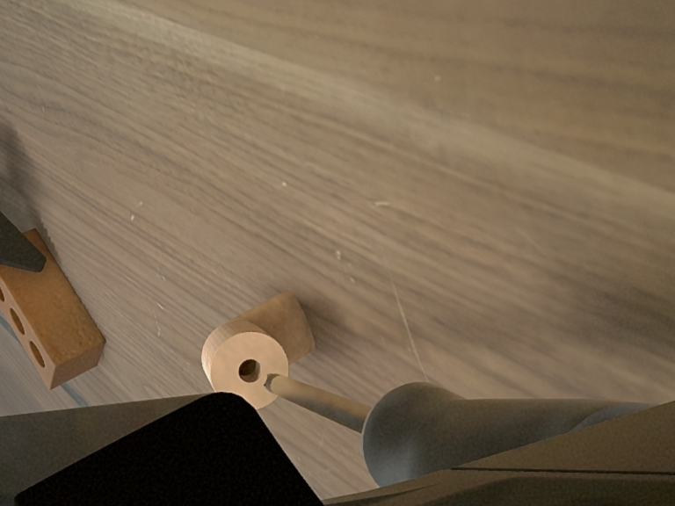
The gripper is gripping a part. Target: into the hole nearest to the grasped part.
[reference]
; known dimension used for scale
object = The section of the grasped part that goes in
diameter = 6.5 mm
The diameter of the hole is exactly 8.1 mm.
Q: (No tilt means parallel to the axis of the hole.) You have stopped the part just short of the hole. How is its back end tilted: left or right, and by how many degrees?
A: Right, 5°
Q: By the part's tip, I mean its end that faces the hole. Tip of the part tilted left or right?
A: Left
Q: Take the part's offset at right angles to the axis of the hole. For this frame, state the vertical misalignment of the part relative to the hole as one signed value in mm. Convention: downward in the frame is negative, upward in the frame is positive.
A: -2.7 mm
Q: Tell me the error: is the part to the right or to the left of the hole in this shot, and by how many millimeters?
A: To the right, 5.7 millimeters
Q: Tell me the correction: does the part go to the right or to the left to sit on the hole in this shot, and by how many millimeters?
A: To the left, 5.7 millimeters
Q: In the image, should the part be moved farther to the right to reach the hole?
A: No
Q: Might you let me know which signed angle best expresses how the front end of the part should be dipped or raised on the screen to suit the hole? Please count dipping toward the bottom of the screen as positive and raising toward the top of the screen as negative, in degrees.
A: -4°
